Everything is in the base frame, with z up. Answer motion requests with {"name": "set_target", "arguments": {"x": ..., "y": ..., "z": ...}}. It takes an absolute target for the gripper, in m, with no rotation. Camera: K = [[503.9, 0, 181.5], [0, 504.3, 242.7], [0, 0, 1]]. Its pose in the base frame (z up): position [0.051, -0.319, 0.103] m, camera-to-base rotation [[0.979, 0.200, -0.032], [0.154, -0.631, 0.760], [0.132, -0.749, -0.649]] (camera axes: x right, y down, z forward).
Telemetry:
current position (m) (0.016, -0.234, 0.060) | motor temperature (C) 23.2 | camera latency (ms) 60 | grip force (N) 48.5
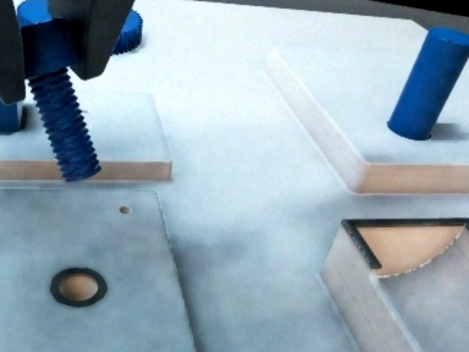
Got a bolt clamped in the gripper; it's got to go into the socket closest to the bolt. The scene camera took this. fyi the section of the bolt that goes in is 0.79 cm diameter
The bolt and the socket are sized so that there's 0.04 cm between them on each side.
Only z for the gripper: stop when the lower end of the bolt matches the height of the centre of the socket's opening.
{"name": "set_target", "arguments": {"x": 0.016, "y": -0.234, "z": 0.031}}
